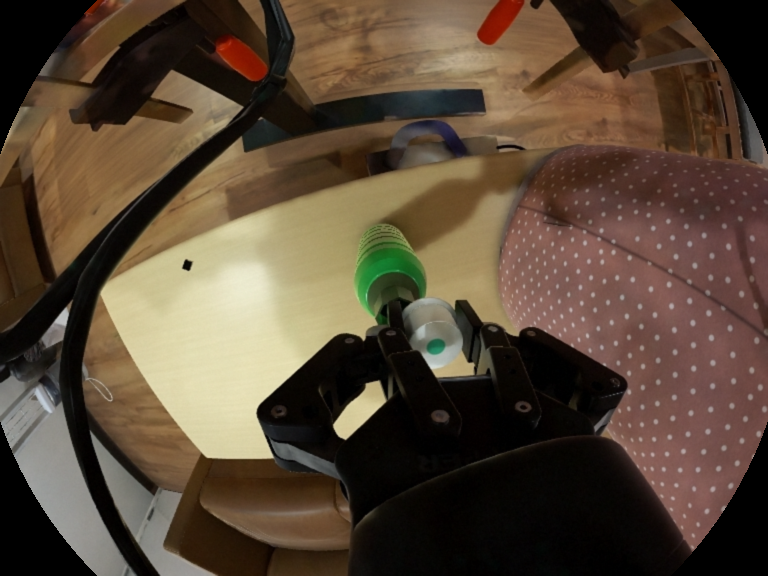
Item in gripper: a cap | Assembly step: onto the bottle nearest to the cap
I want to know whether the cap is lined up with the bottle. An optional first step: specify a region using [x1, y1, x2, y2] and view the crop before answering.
[330, 240, 500, 410]
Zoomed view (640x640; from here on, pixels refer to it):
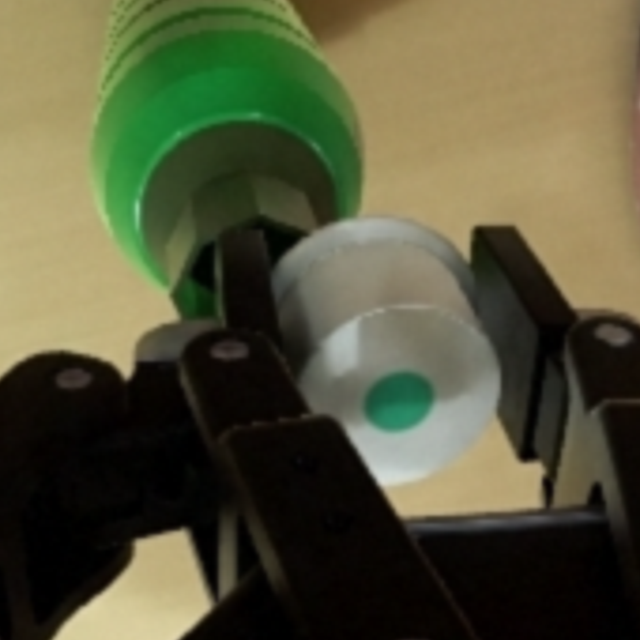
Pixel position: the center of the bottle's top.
[256, 296]
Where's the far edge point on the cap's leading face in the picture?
[392, 408]
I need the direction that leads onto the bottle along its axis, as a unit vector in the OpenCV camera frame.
[-0.06, -0.36, 0.93]
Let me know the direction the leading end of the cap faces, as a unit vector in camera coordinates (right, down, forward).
[-0.06, -0.38, 0.92]
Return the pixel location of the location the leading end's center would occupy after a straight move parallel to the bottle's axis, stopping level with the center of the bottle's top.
[349, 277]
